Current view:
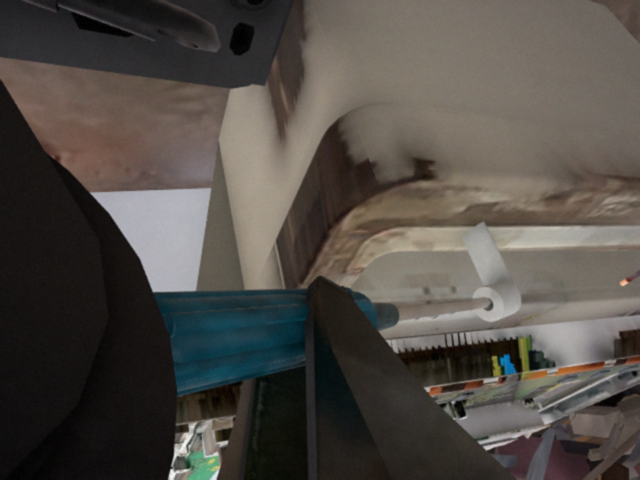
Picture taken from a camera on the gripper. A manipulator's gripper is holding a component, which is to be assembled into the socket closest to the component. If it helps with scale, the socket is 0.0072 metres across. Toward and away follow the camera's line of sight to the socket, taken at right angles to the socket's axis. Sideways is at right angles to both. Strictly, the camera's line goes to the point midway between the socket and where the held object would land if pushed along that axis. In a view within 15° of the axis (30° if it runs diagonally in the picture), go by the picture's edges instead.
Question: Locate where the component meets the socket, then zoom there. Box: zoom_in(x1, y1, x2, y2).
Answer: zoom_in(450, 250, 550, 350)
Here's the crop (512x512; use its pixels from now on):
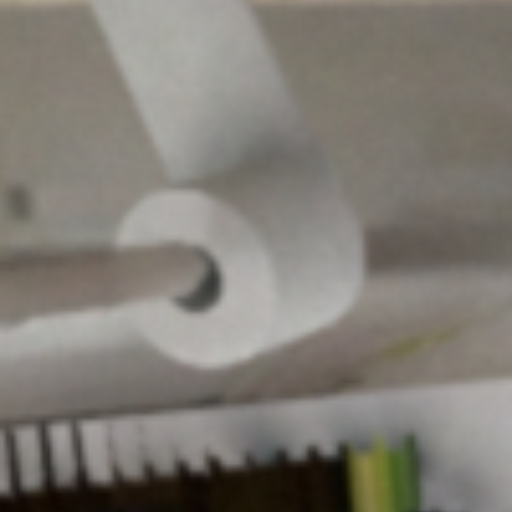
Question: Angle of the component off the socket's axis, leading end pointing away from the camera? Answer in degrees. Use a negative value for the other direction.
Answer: 15
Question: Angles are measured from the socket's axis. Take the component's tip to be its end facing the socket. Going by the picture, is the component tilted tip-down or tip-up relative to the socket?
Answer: tip-down
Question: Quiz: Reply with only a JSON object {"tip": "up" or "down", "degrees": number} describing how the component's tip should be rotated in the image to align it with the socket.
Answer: {"tip": "up", "degrees": 5}
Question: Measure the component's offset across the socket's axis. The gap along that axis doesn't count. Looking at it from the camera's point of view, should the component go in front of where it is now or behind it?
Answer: behind
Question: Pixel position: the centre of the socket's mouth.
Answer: (191, 278)
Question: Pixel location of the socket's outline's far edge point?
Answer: (163, 288)
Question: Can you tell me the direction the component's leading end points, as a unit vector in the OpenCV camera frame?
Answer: [0.64, 0.05, 0.77]
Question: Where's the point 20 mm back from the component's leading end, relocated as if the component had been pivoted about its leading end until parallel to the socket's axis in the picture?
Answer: (79, 308)
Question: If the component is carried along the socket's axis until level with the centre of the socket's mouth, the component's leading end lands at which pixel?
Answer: (218, 258)
